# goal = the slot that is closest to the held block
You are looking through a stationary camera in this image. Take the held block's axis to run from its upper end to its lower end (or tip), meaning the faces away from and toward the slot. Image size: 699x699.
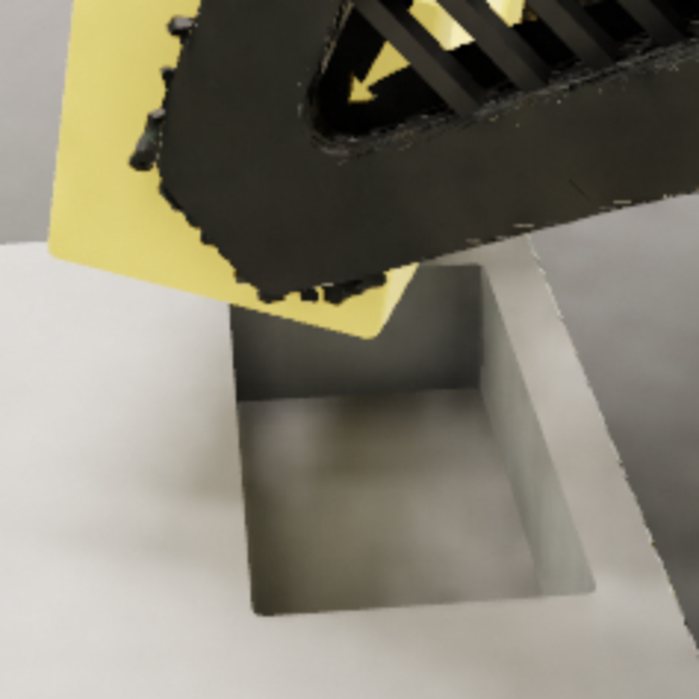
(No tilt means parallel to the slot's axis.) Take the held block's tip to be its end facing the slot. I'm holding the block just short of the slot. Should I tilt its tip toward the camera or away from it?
Away from the camera.
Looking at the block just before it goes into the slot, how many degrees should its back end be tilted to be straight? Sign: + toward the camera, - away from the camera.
+4°
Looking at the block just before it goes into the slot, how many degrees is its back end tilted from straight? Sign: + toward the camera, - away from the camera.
-4°
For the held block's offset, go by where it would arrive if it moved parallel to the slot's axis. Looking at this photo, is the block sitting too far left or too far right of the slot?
It's sitting too far left.
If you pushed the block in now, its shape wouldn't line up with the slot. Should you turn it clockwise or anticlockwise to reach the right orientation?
Turn it anticlockwise.
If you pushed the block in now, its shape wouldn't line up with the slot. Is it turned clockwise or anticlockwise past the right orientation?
It's turned clockwise past it.
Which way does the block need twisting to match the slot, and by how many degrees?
Counterclockwise, 20°
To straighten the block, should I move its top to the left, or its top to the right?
Top to the left
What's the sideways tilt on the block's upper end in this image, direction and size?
Right, 10°
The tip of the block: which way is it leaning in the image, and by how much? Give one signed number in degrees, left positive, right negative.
10°
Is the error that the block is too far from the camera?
Yes
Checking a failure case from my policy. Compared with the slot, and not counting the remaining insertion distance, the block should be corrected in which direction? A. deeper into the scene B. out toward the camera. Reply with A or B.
B
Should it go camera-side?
Yes.
